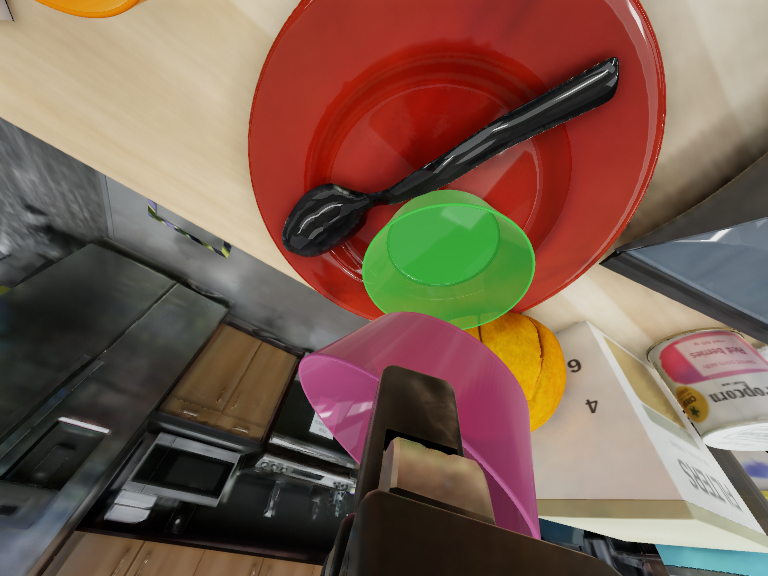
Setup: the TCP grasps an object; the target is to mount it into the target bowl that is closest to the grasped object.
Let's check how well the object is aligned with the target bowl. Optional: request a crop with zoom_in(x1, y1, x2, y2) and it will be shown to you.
zoom_in(280, 110, 680, 510)
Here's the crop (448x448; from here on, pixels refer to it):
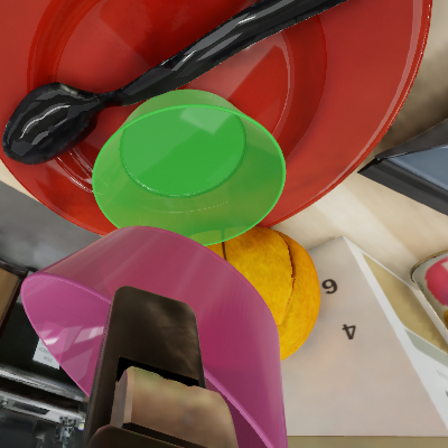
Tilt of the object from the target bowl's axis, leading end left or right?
Right
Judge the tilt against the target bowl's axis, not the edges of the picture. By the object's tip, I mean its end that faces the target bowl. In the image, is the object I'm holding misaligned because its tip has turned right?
Yes
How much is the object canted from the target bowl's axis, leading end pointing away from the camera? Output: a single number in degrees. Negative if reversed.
11.0
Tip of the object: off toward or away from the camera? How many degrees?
Away, 11.0°
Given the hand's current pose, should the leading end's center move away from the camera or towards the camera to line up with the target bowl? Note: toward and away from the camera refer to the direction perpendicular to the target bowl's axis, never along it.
Towards
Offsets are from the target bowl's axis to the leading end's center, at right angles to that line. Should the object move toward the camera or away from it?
toward
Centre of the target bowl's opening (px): (182, 191)
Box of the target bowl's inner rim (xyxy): [95, 107, 281, 245]
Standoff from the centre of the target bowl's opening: 66.8 mm
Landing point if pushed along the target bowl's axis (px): (172, 206)
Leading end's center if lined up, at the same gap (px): (187, 286)
